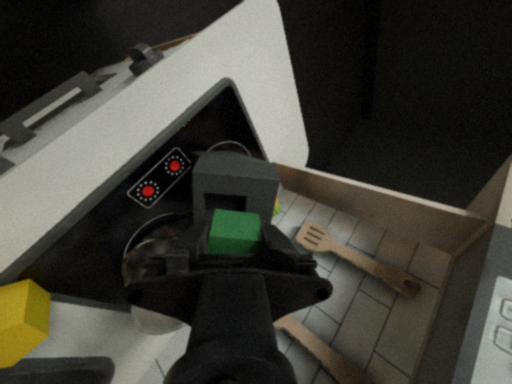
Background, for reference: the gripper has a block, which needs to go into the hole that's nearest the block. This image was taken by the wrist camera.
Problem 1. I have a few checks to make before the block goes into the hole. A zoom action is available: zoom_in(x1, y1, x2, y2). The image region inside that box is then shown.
zoom_in(170, 180, 300, 310)
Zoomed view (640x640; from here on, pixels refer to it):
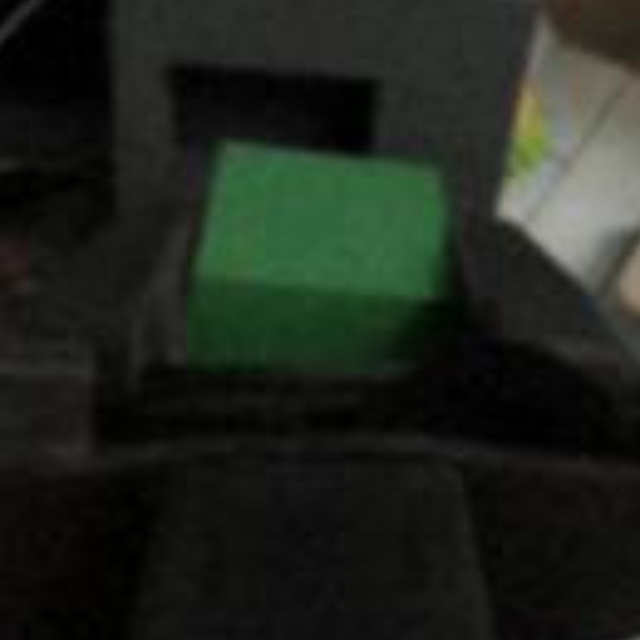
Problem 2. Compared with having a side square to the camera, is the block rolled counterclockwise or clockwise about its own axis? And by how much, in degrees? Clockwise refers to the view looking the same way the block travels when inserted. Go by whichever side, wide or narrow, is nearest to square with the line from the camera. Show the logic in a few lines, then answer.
Across its leading end, its midline runs from (213, 205) to (423, 230)
Square to the camera, that would run from (213, 216) to (425, 219)
So it's rolled about 7° clockwise
Answer: Clockwise, 7 degrees
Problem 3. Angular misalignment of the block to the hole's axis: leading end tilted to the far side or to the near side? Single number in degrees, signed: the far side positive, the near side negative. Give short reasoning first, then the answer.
Leading end at (320, 218)
30 mm back along its center line: (317, 330)
If it were straight, that would be at (315, 344)
The difference has a component of 14.0 px to the near side
At about 4.9 px/mm, that's 14.0 / 4.9 = 2.9 mm
Its rear end leans asin(2.9 / 30) = 6° that way, so its leading end points to the far side
Answer: +6
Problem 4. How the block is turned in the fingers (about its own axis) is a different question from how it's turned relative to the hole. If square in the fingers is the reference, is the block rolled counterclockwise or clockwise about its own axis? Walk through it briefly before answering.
Across its leading end, its midline runs from (213, 205) to (423, 230)
Square in the fingers, that would run from (213, 216) to (425, 220)
So it's rolled about 7° clockwise
Answer: Clockwise
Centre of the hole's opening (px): (268, 137)
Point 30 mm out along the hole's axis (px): (255, 235)
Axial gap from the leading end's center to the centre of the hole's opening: 25.3 mm
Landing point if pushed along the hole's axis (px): (323, 137)
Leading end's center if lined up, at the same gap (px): (257, 218)
